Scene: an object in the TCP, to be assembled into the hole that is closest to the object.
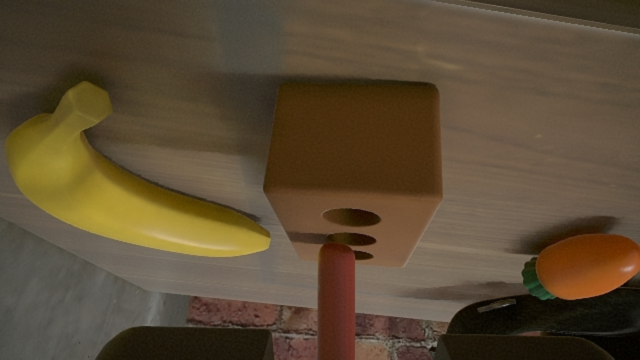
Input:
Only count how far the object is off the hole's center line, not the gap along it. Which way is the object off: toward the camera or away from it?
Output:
Away from the camera, 2.5 mm.

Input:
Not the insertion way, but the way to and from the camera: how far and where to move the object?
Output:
2.5 mm closer to the camera
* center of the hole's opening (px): (351, 239)
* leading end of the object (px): (336, 244)
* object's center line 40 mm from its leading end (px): (327, 349)
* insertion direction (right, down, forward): [0.09, -0.91, 0.40]
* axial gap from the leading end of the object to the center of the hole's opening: 1.7 mm
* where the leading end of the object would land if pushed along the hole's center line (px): (336, 240)
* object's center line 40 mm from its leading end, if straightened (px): (328, 349)
